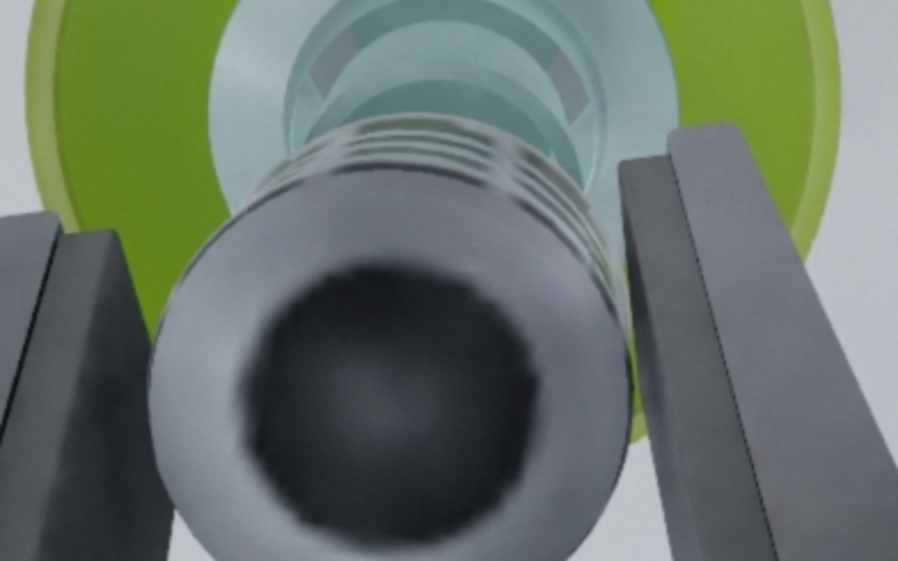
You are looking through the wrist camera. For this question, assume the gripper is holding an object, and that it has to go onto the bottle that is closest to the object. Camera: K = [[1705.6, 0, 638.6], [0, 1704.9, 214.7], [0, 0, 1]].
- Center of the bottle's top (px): (439, 203)
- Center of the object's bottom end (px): (419, 322)
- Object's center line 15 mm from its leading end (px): (402, 372)
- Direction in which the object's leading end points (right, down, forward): [-0.06, -0.13, 0.99]
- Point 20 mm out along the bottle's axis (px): (433, 282)
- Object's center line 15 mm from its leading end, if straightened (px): (412, 399)
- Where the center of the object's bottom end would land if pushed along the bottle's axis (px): (422, 290)
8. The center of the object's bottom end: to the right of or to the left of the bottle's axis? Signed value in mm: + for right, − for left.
-1
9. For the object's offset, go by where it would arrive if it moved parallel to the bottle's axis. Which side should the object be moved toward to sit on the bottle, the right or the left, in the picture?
right
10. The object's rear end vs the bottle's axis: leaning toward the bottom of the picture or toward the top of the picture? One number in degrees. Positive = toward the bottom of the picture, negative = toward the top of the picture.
-6
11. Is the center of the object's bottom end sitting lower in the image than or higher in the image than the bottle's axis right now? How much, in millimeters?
Lower, 6 mm
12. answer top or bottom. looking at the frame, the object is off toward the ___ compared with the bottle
bottom
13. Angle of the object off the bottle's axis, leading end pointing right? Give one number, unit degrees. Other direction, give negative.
2
